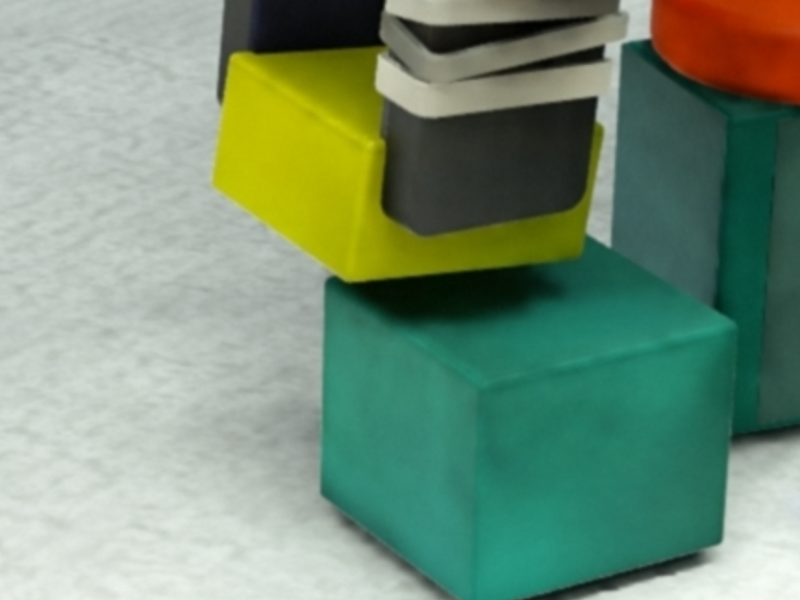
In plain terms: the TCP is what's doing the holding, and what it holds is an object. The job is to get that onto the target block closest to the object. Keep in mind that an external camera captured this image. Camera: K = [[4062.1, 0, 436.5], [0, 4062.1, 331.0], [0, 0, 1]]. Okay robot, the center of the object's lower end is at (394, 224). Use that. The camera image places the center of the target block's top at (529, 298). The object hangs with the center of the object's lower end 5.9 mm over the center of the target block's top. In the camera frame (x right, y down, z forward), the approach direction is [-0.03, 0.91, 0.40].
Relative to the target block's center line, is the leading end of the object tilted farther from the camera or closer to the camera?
closer

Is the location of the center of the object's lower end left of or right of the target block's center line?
left
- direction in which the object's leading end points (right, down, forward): [-0.16, 0.92, 0.37]

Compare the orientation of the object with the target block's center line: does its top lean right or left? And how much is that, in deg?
right, 7°

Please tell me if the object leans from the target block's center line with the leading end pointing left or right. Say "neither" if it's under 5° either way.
left
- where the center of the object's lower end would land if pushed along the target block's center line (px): (393, 276)
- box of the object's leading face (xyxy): [206, 168, 584, 285]

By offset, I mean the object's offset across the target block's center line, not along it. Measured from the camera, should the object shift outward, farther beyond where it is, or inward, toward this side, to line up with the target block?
Inward
